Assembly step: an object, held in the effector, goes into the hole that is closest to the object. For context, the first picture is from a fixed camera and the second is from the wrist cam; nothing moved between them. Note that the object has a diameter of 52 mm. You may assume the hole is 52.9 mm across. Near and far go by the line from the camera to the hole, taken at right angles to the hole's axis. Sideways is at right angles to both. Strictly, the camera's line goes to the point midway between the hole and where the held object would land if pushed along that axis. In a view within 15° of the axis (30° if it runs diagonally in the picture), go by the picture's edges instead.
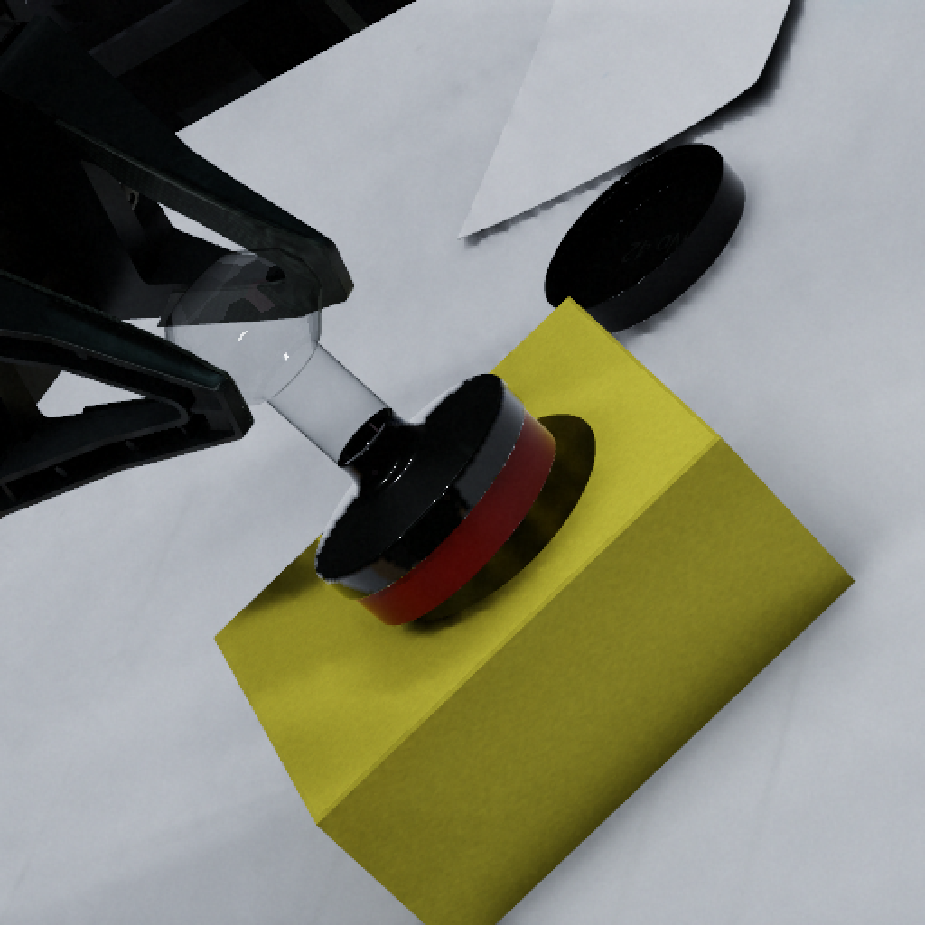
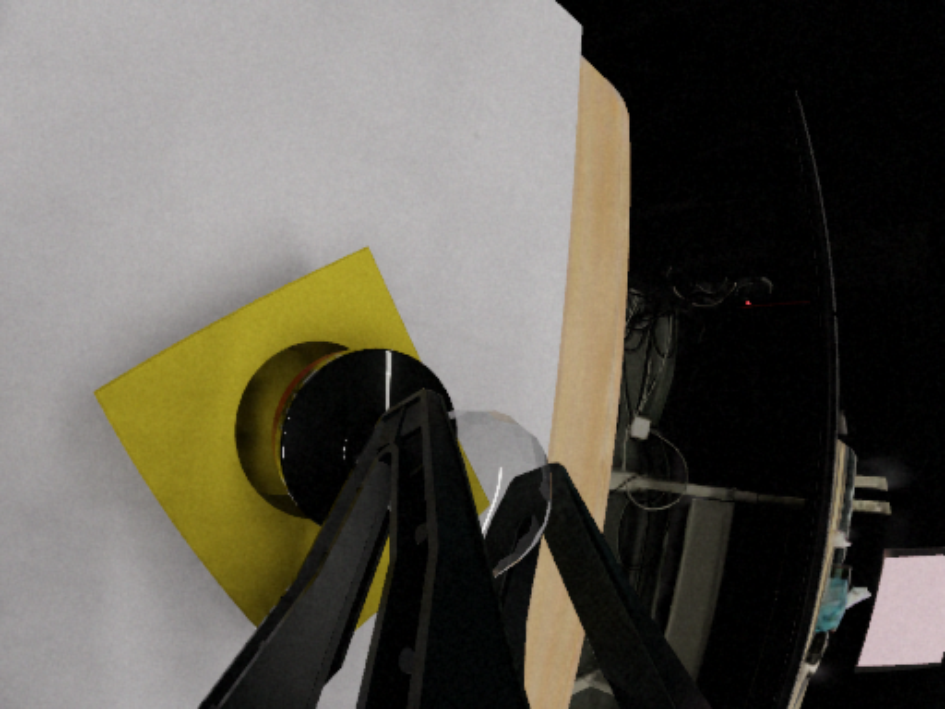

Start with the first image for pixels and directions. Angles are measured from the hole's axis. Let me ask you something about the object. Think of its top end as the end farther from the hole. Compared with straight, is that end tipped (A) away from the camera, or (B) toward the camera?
A
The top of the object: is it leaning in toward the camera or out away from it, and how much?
Out away from the camera, 8 degrees
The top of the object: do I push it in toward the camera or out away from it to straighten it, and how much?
In toward the camera, 8 degrees
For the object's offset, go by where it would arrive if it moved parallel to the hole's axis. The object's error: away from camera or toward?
Toward the camera.
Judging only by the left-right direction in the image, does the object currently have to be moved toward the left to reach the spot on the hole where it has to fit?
No
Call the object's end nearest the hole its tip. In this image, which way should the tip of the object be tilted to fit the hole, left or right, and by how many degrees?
Left, 3 degrees
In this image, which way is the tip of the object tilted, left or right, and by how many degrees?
Right, 3 degrees
